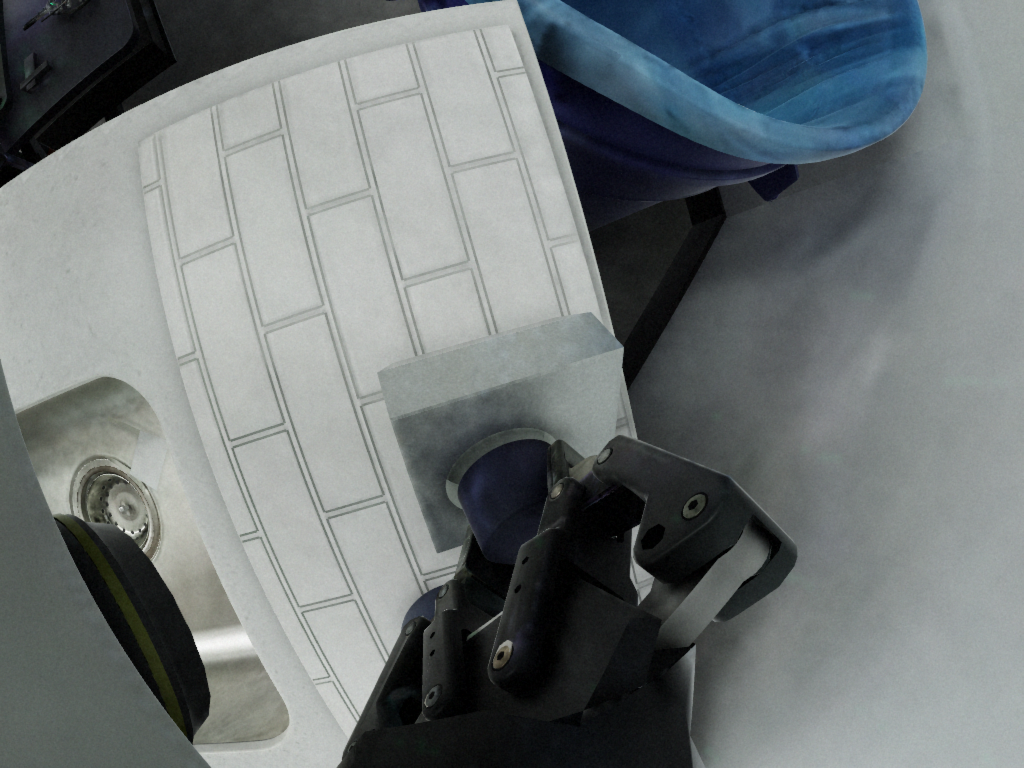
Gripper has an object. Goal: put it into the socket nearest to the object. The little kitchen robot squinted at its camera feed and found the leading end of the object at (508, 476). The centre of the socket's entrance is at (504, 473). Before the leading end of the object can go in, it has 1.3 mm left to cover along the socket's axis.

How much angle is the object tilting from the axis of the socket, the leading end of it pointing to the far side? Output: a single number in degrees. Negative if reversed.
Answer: -3

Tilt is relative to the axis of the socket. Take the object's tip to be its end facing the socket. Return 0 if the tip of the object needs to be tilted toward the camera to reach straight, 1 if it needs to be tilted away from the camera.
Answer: 1

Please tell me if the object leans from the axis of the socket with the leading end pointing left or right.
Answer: Left

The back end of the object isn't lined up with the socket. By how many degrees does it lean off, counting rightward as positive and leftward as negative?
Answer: +2°

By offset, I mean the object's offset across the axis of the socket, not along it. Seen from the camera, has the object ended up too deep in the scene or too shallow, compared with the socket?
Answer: Too deep

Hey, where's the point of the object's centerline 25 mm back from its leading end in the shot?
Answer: (535, 527)

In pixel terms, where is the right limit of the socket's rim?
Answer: (559, 446)

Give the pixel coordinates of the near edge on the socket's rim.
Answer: (486, 437)

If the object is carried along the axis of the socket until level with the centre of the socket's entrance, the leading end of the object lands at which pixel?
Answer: (506, 474)

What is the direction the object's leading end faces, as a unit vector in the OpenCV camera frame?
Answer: [-0.40, -0.62, 0.67]
